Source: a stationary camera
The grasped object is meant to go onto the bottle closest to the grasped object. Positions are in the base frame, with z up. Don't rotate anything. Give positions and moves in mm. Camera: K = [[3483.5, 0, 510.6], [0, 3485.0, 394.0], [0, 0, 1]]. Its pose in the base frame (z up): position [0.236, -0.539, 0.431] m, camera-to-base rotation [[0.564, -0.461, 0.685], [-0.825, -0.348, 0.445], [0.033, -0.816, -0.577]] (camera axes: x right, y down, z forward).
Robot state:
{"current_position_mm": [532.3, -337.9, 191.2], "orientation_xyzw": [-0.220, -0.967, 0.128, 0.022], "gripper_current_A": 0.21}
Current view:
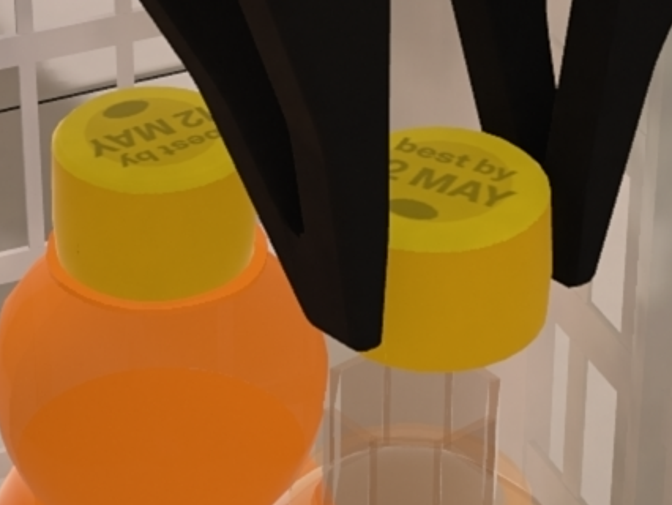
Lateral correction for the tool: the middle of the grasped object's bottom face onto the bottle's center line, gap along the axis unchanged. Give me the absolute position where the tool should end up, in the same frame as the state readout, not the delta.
[524.7, -339.7, 191.2]

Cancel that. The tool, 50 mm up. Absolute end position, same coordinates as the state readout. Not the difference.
[532.3, -337.9, 241.2]
